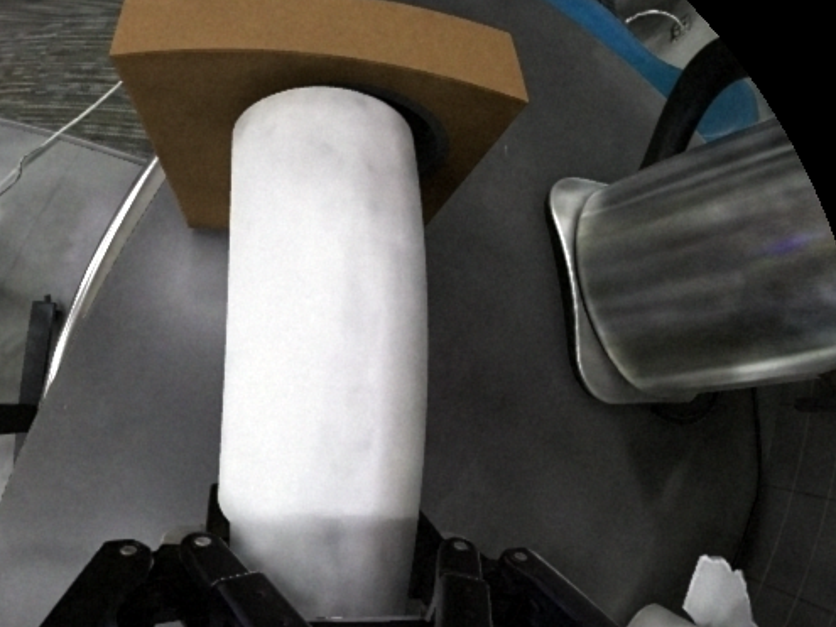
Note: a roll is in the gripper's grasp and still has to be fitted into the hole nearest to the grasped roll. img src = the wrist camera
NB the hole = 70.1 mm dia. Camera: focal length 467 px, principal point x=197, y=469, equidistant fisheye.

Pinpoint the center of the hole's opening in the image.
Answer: x=347, y=145

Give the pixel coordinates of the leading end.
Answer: x=322, y=141

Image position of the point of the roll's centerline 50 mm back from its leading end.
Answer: x=326, y=264

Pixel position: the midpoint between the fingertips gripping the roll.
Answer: x=306, y=506

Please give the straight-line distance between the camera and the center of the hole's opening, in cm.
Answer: 19.8 cm

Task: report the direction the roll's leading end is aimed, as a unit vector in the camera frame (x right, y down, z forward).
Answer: [0.04, -0.99, -0.09]

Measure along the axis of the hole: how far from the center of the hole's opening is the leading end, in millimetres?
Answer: 7 mm

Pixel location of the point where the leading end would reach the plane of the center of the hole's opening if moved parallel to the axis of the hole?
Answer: x=322, y=126

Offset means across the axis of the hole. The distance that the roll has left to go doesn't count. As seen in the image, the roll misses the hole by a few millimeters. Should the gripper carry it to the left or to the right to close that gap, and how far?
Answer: To the right, 9 mm

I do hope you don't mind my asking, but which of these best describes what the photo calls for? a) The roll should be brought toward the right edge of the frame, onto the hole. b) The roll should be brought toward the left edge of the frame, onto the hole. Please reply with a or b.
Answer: a

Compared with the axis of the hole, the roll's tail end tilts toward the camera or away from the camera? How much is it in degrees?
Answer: toward, 1.0°

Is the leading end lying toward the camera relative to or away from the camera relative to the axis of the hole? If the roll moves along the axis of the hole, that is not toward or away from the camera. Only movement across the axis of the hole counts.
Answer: toward

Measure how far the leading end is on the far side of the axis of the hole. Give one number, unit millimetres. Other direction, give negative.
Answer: -13

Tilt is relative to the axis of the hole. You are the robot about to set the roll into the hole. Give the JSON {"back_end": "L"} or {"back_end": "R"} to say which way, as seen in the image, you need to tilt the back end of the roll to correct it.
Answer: {"back_end": "L"}

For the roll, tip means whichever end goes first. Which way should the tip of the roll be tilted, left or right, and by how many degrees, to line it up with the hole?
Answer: Right, 3.3 degrees
